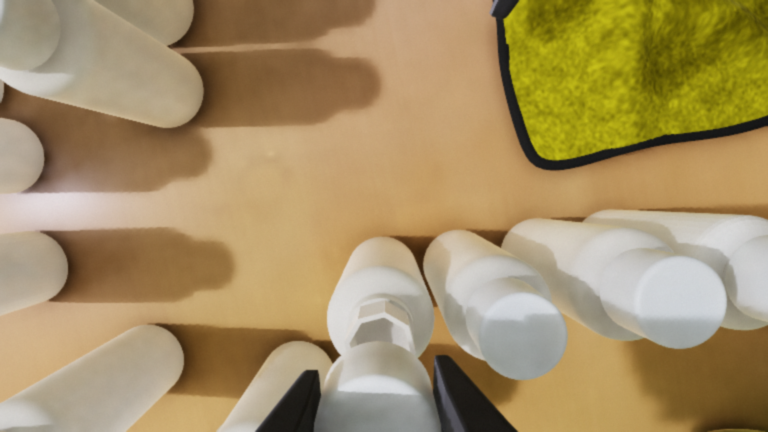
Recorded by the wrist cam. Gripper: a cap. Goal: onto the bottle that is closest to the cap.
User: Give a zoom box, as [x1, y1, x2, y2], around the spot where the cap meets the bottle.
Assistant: [260, 212, 480, 432]
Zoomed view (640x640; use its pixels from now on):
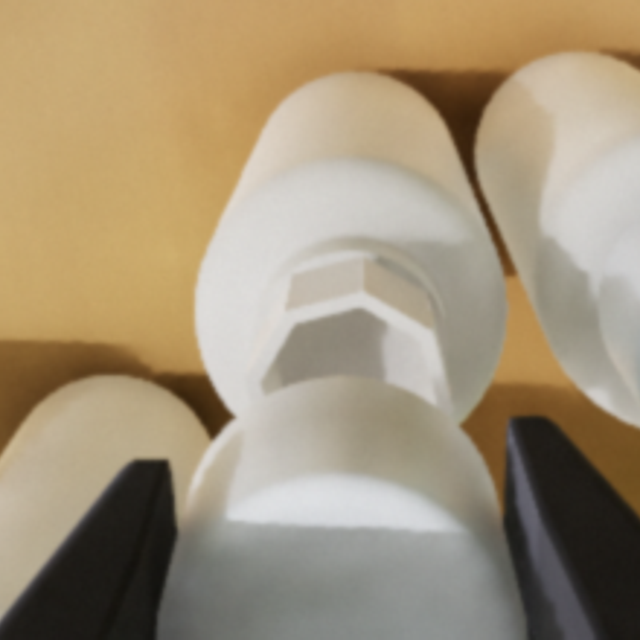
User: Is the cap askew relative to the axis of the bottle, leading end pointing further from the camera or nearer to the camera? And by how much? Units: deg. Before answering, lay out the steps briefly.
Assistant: If it were straight, the cap would be seen about 23° from end-on
It's seen about 21° from end-on
Its tail end leans 23 - 21 = 2° nearer to the camera, so its leading end points further from the camera
Answer: 2° further
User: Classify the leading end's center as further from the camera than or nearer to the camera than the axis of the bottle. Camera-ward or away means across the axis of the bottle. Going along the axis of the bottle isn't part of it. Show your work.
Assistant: Leading end at [342, 531], bottle at [349, 393]
Gap along the axis ≈ 25.5 mm
Pushed straight on, it lands at [346, 423]
Its miss has a component of 30.3 px further from the camera
Scale that way ≈ 10.23 px/mm
Offset = 30.3 / 10.23 = 3.0 mm
Answer: Further
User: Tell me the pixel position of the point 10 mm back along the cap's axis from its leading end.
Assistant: [342, 584]
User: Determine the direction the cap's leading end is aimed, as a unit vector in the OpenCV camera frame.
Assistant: [-0.01, -0.04, 1.00]
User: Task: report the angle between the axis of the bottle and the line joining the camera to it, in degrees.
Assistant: 18
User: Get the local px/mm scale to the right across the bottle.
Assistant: 10.4
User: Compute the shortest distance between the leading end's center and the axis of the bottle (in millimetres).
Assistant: 3.0
